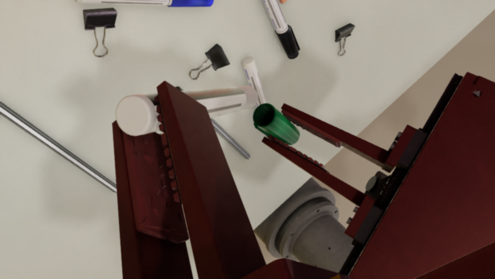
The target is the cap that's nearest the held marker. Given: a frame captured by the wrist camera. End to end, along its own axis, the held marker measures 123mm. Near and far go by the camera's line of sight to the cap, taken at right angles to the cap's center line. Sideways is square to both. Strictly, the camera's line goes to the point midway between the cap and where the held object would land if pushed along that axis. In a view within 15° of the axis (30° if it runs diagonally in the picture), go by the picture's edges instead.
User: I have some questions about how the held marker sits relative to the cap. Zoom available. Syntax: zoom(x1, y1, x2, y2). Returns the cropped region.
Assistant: zoom(180, 30, 290, 140)
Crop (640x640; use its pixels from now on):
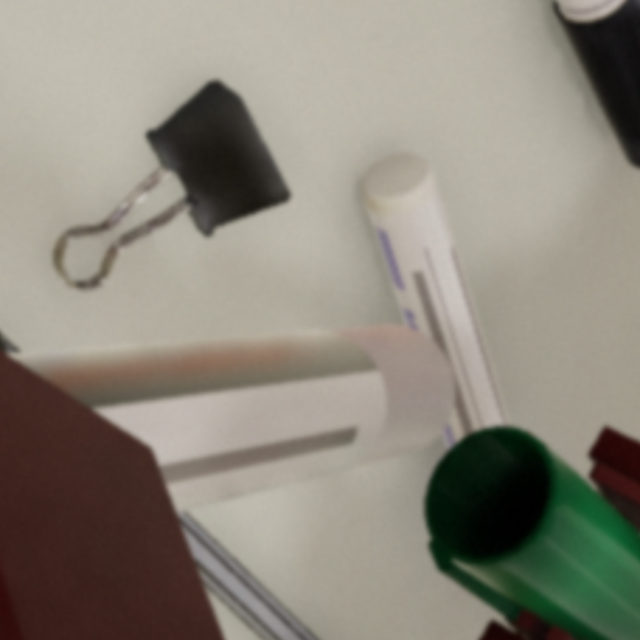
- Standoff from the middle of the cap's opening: 16 mm
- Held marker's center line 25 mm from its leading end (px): [314, 403]

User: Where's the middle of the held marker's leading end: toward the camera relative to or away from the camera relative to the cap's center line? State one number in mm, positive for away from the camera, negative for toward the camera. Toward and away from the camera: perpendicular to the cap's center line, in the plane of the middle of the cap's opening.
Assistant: 7

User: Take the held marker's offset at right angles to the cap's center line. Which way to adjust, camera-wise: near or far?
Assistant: Near.
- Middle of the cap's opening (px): [489, 494]

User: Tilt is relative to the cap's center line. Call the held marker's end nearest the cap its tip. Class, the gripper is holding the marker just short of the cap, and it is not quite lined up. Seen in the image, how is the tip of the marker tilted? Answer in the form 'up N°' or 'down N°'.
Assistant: up 13°

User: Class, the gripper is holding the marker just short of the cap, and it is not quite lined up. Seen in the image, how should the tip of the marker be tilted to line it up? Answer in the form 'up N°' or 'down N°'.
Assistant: down 13°
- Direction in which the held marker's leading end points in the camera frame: [0.31, -0.15, 0.94]
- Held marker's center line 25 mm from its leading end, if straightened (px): [271, 290]

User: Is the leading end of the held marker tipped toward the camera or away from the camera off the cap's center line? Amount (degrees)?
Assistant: 25° away

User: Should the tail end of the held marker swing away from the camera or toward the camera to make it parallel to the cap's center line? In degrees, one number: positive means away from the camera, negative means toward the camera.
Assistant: 25
